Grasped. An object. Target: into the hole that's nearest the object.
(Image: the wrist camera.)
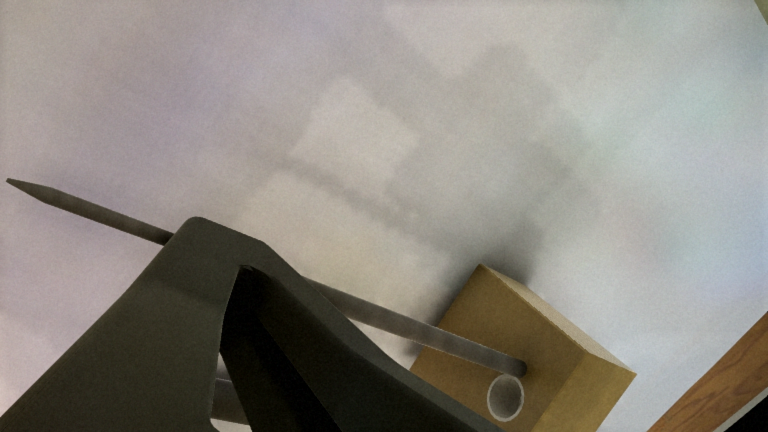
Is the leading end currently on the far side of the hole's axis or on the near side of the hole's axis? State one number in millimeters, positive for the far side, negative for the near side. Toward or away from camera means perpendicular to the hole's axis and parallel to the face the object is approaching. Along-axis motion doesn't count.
-2.4
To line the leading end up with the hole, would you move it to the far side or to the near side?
far side
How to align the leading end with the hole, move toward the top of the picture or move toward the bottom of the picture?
down
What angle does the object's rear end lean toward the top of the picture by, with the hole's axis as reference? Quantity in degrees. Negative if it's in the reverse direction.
0
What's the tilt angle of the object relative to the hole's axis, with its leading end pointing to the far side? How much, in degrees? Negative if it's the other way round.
+1
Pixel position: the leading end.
(519, 369)
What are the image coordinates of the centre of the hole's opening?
(505, 397)
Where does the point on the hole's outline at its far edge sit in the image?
(490, 391)
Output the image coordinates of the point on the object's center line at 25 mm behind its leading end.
(450, 343)
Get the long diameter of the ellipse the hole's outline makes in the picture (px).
41
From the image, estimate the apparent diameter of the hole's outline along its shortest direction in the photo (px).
32
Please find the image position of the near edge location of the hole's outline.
(520, 403)
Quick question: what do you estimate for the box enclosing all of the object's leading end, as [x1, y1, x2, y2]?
[512, 360, 527, 378]
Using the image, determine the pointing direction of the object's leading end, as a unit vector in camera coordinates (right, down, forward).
[0.74, 0.38, 0.55]
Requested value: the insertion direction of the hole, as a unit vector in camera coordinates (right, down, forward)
[0.75, 0.38, 0.54]
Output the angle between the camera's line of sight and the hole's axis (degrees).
40
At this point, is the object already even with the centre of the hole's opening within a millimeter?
yes
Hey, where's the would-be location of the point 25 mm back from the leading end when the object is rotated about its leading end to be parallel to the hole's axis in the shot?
(449, 342)
